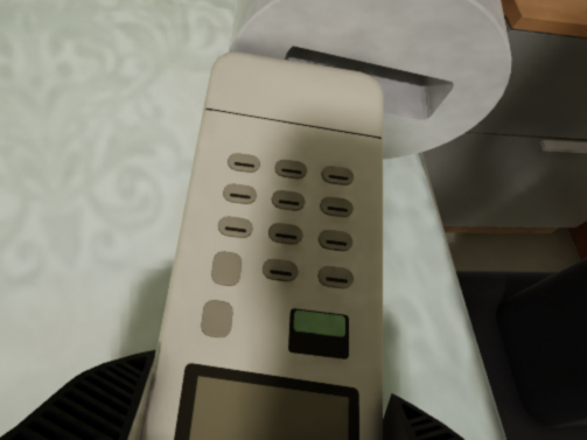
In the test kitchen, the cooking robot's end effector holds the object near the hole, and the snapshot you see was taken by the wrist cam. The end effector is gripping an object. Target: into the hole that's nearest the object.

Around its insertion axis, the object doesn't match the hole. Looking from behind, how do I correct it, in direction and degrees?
Clockwise by 6°

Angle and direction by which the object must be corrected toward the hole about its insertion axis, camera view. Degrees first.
6° clockwise

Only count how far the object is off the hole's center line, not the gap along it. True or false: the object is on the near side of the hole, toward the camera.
True

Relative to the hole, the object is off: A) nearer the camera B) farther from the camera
A

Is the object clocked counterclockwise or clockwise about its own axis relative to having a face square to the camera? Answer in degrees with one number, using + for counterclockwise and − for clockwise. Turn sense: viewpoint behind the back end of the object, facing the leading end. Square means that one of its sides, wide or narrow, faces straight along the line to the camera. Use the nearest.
-6

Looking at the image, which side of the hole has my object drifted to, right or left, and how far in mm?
Left, 23 mm

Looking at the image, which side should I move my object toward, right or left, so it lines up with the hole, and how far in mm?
Right, 23 mm

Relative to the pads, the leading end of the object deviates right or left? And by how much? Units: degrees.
1° left

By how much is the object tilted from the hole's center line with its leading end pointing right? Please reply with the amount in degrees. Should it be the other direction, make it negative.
1

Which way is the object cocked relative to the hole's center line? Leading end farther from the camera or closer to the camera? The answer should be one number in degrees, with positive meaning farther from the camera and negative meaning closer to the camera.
-1
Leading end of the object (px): (294, 77)
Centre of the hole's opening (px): (362, 85)
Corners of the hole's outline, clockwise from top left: (289, 45), (457, 82), (426, 121), (272, 88)
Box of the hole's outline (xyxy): [272, 45, 457, 121]
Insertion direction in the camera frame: [0.10, -0.83, 0.55]
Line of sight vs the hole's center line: 49°
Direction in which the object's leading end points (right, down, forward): [0.11, -0.84, 0.53]
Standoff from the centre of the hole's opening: 0.002 m
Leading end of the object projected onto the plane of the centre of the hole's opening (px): (295, 74)
